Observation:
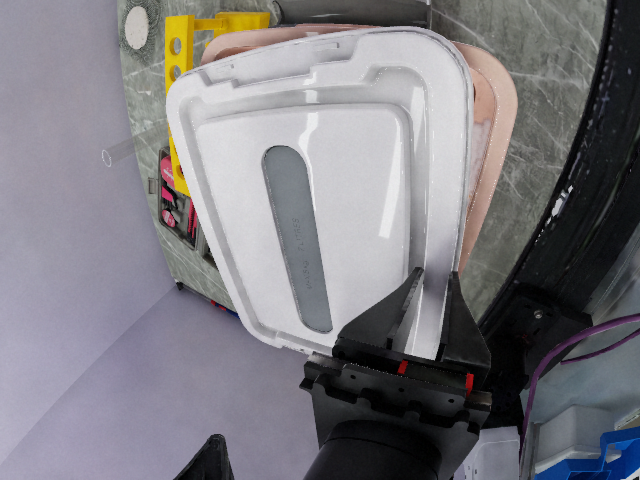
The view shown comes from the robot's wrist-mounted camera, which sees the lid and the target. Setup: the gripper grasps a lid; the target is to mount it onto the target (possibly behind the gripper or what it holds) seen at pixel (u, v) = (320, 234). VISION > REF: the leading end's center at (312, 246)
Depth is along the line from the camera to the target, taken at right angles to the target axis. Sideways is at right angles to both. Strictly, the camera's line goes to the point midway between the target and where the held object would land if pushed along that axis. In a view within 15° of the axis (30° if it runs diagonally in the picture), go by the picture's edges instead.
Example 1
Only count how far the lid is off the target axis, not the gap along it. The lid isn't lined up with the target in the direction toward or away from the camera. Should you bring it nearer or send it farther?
Nearer
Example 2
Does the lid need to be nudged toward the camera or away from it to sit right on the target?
Toward it
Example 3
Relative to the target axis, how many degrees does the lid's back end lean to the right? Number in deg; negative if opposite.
0
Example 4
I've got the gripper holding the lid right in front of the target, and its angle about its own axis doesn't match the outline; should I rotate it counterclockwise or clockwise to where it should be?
Rotate it 11° clockwise.
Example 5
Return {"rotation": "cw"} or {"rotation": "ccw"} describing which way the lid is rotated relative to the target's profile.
{"rotation": "ccw"}
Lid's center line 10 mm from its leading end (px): (306, 253)
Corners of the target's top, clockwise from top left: (196, 36), (530, 61), (408, 375), (237, 304)
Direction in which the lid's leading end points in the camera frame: [0.44, -0.54, 0.72]
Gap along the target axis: 0.004 m
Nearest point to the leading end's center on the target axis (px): (318, 237)
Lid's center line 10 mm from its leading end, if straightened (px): (306, 253)
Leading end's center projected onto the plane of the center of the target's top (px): (314, 243)
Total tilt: 0°
